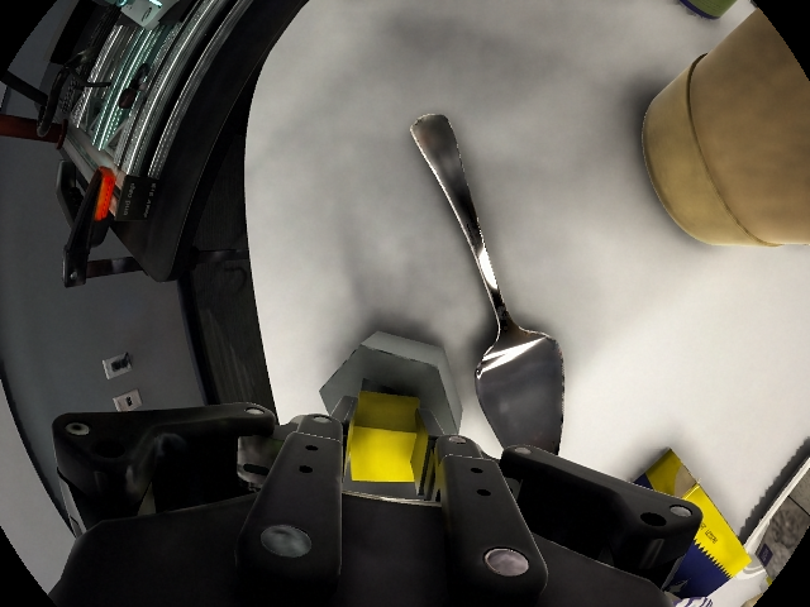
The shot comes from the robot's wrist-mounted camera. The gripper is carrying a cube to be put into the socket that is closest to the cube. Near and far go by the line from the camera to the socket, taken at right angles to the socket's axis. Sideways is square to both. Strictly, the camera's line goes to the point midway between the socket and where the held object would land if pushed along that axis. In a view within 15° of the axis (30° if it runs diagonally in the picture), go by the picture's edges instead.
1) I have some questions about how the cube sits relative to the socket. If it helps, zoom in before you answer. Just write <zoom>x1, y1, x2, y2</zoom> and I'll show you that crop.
<zoom>310, 320, 460, 470</zoom>
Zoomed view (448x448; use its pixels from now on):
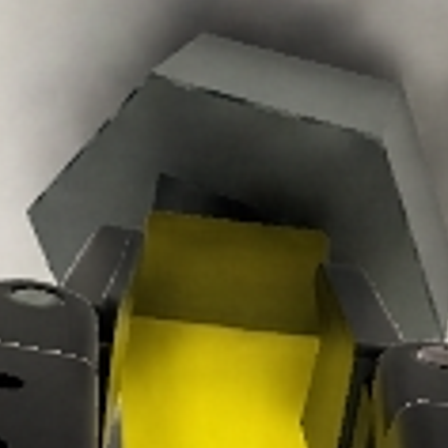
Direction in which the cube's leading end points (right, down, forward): [0.04, -0.22, 0.97]

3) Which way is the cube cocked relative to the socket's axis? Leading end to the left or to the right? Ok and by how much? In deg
Left, 12°

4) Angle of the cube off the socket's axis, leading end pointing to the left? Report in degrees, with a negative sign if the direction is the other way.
12
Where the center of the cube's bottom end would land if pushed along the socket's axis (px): [242, 286]
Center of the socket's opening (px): [225, 281]
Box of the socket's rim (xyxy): [134, 176, 323, 366]

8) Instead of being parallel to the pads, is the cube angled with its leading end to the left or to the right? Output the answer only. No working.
Right

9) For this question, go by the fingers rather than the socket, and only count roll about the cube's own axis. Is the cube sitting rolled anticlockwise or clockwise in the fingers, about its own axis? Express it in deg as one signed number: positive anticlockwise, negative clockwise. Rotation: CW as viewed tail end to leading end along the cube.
8
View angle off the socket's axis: 34°
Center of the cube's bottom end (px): [236, 296]

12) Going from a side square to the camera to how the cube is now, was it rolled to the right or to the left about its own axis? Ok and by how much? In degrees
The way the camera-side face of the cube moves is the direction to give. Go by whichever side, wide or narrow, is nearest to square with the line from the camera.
Left, 6°

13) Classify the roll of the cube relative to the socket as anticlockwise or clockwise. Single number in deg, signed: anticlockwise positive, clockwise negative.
9

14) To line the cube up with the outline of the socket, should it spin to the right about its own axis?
Yes
